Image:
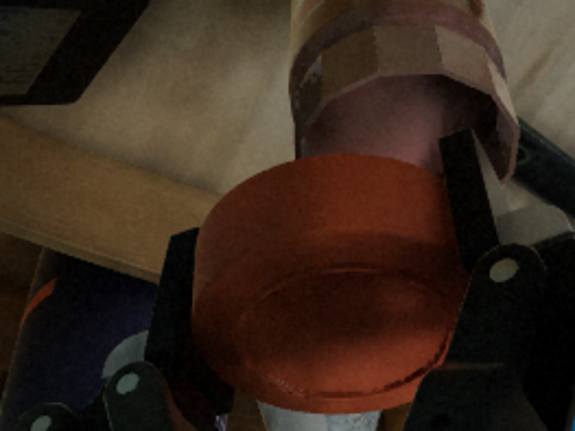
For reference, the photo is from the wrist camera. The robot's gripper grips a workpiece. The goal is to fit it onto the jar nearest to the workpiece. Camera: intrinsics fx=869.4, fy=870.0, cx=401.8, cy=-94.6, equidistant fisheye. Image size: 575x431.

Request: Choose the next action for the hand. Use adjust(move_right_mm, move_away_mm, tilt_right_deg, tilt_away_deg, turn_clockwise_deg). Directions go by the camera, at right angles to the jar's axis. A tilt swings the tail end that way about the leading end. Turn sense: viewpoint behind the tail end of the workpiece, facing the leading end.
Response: adjust(16.3, -1.4, -1, 3, 0)
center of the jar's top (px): [407, 158]
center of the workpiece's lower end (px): [340, 261]
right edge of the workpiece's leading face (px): [483, 244]
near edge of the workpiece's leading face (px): [324, 151]
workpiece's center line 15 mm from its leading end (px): [344, 316]
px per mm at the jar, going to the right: 4.5
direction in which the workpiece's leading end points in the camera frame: [-0.11, -0.39, 0.92]
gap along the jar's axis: 27.3 mm
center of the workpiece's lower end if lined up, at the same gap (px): [421, 249]
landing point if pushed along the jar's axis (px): [335, 169]
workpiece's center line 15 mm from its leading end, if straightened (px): [343, 319]
